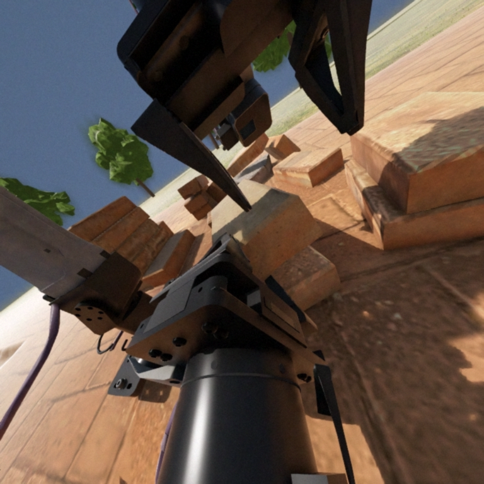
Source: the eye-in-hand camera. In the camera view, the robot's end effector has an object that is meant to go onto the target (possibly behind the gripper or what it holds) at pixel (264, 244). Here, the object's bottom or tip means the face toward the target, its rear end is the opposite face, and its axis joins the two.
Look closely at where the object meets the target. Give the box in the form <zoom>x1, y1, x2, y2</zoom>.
<zoom>180, 170, 360, 350</zoom>
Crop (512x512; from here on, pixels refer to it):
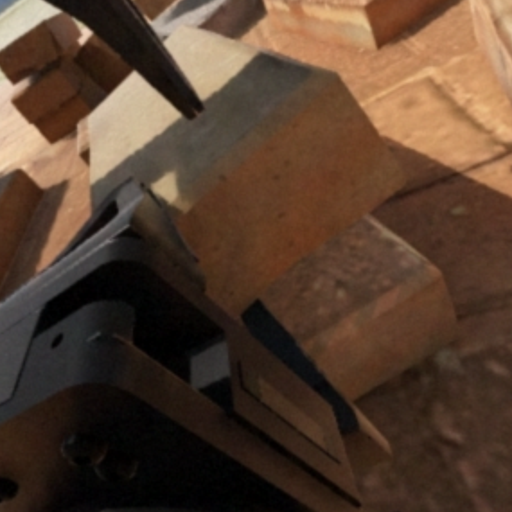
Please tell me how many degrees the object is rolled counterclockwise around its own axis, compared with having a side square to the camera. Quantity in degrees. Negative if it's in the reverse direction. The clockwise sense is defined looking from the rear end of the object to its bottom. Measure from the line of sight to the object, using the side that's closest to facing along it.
-3.2
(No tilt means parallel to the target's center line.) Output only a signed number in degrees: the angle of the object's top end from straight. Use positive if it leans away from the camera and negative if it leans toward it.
3.5
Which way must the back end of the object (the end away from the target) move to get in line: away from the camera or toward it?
Toward it
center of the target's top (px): (240, 211)
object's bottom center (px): (214, 169)
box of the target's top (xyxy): [146, 116, 433, 392]
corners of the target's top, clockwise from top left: (146, 183), (244, 116), (433, 267), (232, 392)
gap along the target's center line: 33 mm
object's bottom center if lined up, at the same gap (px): (214, 170)
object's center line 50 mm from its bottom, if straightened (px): (167, 94)
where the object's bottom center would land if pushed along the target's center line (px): (241, 210)
